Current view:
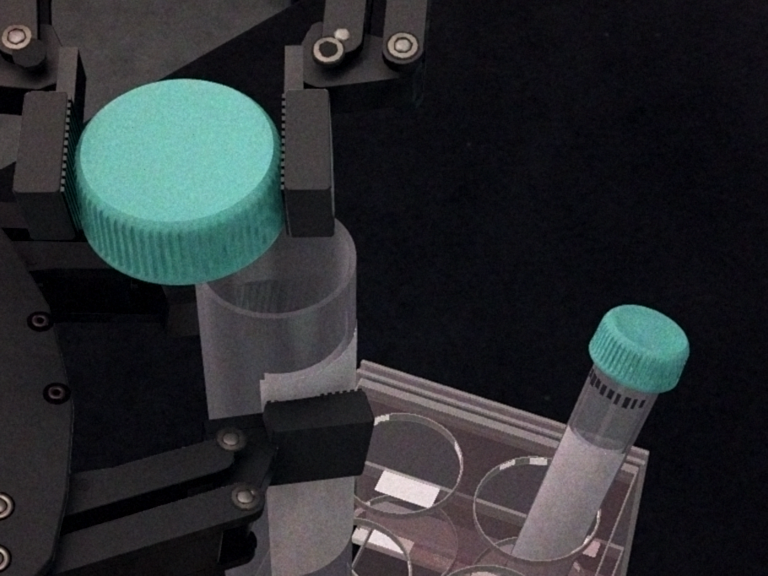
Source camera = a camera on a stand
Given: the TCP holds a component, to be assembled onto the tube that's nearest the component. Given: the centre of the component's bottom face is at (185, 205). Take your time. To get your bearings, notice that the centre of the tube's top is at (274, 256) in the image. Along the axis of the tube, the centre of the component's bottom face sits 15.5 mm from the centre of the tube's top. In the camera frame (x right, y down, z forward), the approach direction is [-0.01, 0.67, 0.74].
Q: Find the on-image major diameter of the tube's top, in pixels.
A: 163

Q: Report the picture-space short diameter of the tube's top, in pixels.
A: 119

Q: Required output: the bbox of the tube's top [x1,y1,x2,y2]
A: [193, 198, 356, 318]

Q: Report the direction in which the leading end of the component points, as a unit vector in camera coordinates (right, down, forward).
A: [0.01, 0.62, 0.78]

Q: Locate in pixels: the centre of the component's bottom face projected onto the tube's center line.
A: (271, 193)

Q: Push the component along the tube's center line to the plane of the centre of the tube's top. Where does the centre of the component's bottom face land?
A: (191, 268)

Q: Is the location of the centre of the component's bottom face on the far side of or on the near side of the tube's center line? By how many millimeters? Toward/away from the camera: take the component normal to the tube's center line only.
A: 1.1 mm to the near side

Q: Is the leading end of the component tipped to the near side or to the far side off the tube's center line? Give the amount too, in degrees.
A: 3.4° to the far side

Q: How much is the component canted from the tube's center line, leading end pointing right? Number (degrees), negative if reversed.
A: +1.1

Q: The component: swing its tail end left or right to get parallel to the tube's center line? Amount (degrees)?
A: 1.1° right

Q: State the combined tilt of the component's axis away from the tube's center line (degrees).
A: 3.6

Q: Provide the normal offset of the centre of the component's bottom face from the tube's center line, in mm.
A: 14.4
